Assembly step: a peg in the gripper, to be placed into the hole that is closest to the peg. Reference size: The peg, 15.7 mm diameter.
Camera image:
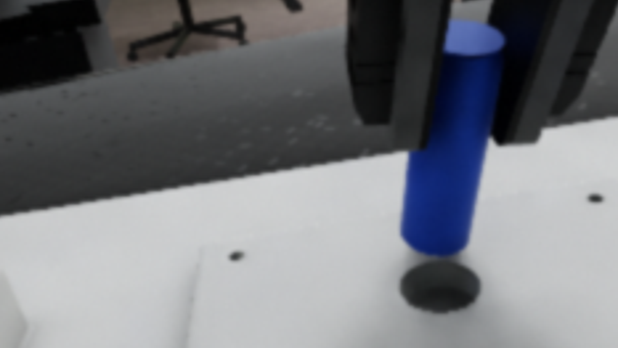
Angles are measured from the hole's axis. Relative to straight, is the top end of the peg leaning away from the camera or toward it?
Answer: It leans 8.2 degrees toward the camera.
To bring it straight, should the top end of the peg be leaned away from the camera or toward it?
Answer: Lean it 8.2 degrees away from the camera.
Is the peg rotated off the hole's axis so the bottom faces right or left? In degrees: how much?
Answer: 9.3° left
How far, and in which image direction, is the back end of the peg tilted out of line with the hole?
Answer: 9.3° to the right
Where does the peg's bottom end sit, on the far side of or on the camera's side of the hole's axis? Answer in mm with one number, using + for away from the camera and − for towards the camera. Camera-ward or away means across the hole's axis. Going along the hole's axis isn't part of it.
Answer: 11.4
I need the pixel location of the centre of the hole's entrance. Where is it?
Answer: (439, 285)
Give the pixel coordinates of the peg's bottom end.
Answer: (434, 233)
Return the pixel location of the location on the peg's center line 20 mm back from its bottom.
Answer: (444, 163)
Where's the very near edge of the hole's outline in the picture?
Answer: (441, 311)
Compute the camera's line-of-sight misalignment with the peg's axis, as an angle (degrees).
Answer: 48.4
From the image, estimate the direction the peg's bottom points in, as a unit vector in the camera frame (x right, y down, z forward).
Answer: [0.01, 0.81, 0.58]
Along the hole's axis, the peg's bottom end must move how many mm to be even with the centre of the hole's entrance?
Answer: 5.7 mm
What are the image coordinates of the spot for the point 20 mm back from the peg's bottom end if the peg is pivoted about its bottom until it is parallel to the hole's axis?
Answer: (428, 156)
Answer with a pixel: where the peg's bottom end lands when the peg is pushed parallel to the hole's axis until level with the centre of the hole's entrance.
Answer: (435, 254)
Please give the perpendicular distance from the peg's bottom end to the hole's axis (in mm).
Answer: 11.4
